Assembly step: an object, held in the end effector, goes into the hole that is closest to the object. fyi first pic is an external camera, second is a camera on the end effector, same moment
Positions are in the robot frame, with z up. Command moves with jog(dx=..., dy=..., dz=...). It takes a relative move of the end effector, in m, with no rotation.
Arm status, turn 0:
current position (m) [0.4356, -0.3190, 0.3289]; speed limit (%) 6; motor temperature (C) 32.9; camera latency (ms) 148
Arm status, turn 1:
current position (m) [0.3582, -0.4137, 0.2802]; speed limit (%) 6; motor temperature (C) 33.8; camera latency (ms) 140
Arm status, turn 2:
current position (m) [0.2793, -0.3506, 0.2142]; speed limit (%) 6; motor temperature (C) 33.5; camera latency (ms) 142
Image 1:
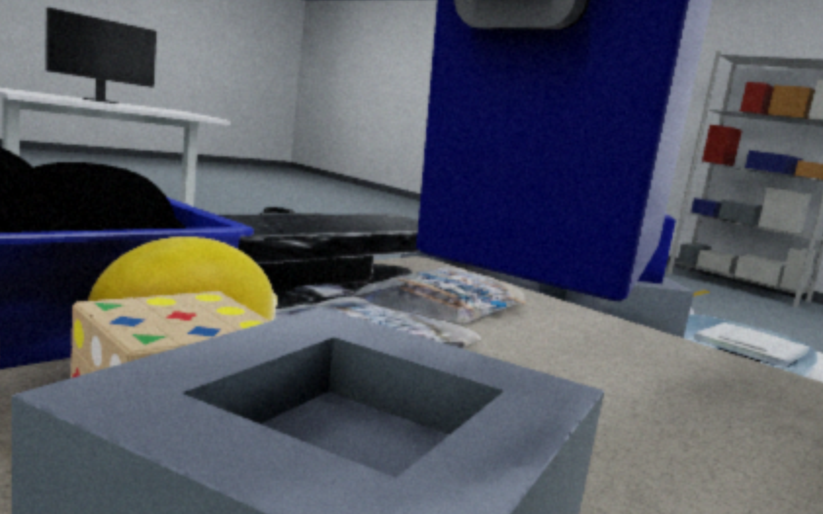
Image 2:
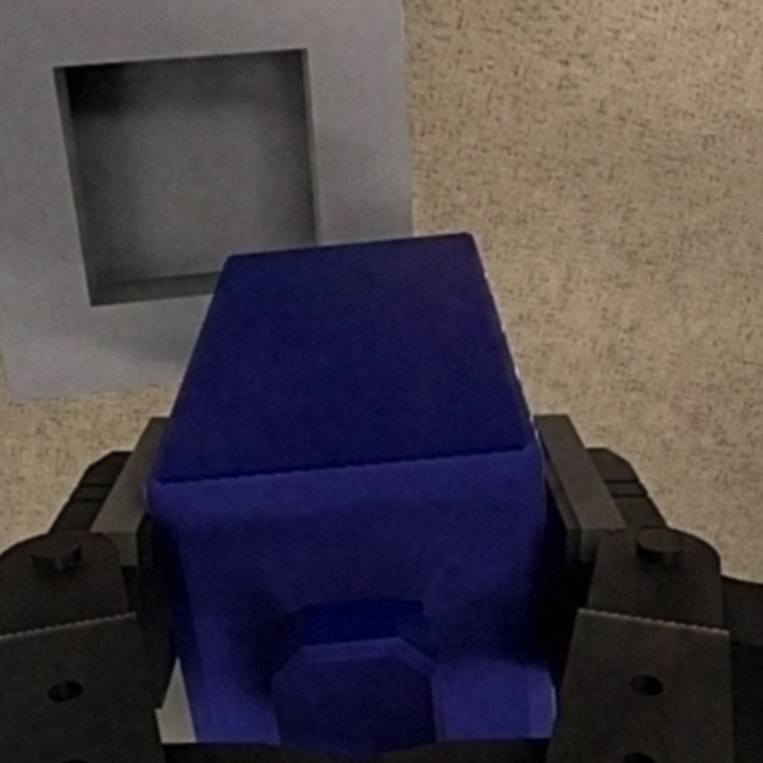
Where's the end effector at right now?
[0.2793, -0.3506, 0.2142]
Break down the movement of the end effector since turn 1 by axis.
[-0.0789, 0.0631, -0.0660]
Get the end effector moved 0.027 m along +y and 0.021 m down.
jog(dx=0.0000, dy=0.0270, dz=-0.0210)
